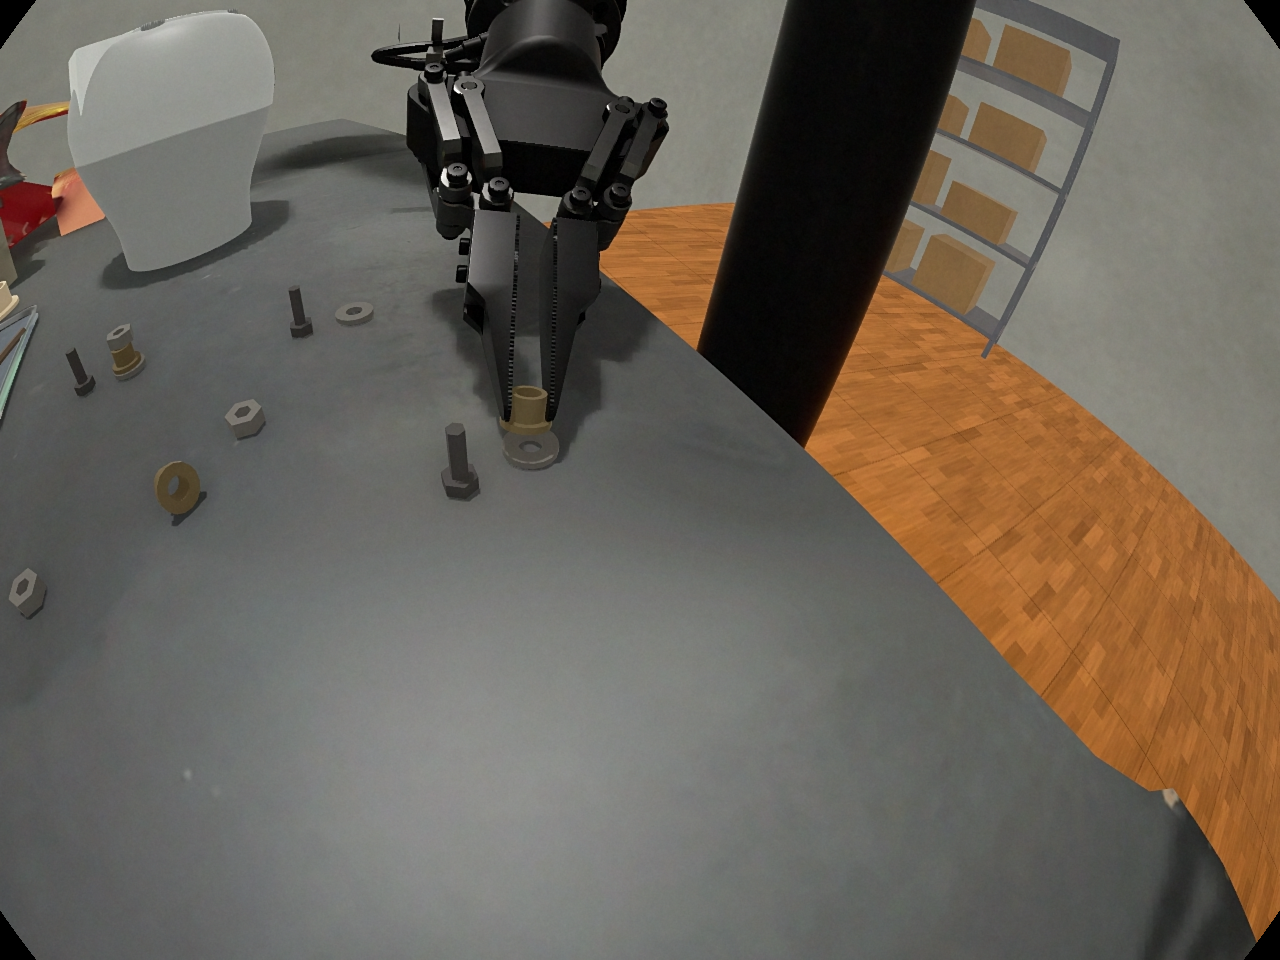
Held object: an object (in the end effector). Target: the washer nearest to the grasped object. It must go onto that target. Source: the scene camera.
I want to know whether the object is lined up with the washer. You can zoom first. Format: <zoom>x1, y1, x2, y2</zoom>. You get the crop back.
<zoom>450, 360, 590, 500</zoom>
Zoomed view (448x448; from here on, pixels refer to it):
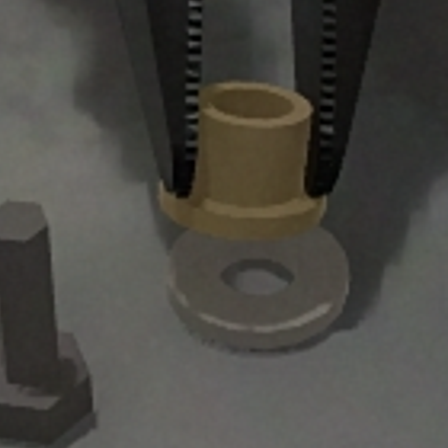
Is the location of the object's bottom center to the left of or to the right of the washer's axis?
Left
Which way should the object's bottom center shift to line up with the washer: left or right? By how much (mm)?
Right, 2 mm
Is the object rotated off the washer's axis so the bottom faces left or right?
Left
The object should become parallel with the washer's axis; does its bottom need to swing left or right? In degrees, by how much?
Right, 3 deg
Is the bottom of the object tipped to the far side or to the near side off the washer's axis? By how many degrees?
Near side, 15 deg
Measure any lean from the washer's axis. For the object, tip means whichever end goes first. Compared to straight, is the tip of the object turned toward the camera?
Yes
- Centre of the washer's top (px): (257, 267)
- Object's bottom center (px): (241, 204)
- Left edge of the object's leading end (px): (158, 197)
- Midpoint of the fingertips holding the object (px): (252, 212)
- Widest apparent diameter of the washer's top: 184 px
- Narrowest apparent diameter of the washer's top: 122 px
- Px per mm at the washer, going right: 11.6
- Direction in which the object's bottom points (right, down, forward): [-0.18, 0.86, 0.48]
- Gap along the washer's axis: 7 mm
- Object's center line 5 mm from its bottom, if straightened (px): (243, 156)
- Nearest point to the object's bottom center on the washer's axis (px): (259, 204)
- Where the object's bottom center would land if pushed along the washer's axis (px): (239, 266)
